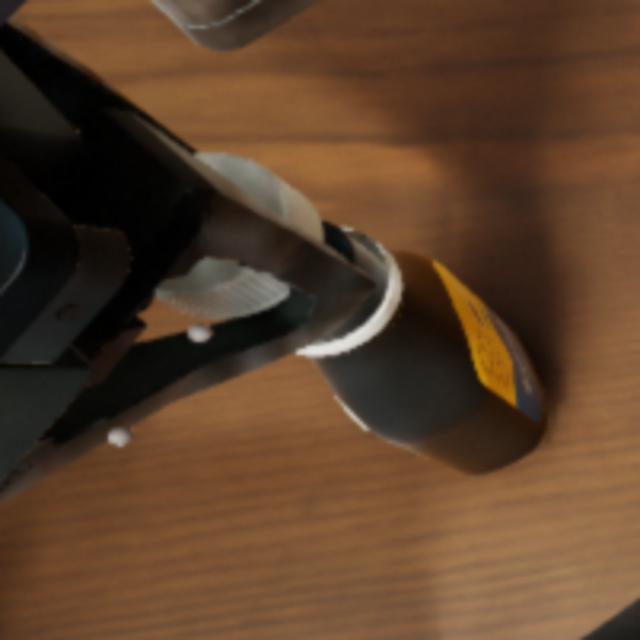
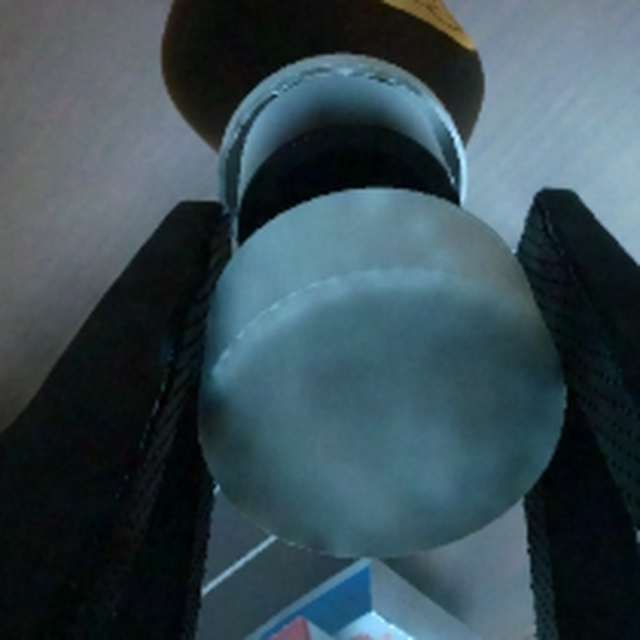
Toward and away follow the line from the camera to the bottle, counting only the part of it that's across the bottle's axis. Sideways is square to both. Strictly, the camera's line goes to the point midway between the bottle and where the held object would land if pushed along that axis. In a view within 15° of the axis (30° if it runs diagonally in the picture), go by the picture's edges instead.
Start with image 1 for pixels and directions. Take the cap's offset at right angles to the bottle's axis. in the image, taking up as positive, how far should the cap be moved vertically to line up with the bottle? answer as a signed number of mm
+2.3 mm
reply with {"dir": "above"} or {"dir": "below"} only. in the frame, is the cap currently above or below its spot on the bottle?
{"dir": "below"}
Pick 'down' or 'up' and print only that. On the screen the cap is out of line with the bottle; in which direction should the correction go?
up
